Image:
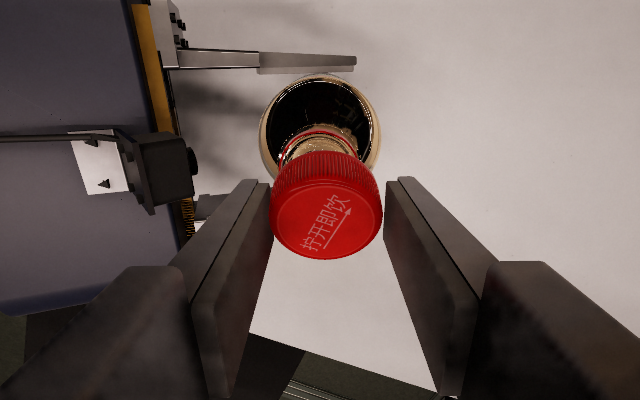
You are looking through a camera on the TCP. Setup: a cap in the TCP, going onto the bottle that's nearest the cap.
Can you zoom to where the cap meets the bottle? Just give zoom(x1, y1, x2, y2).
zoom(220, 90, 410, 280)
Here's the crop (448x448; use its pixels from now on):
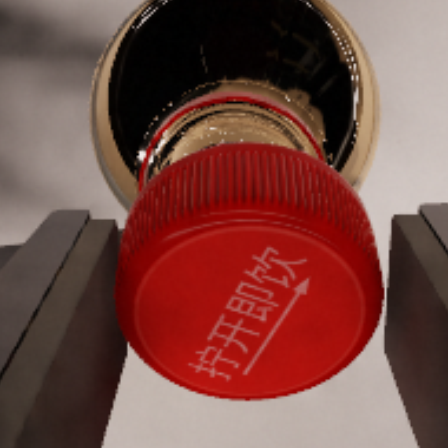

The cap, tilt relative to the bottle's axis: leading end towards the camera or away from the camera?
towards

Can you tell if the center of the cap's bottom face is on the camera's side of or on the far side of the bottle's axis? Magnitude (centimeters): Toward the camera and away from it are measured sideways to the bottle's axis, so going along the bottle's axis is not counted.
camera's side, 0.26 cm

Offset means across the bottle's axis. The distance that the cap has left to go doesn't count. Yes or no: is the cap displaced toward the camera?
Yes
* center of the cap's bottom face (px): [247, 247]
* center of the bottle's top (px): [233, 216]
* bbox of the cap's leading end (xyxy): [124, 139, 370, 336]
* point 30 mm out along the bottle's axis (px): [231, 311]
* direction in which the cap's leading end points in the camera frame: [-0.01, -0.62, 0.78]
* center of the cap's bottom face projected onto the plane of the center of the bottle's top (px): [246, 199]
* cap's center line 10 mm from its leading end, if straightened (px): [248, 282]
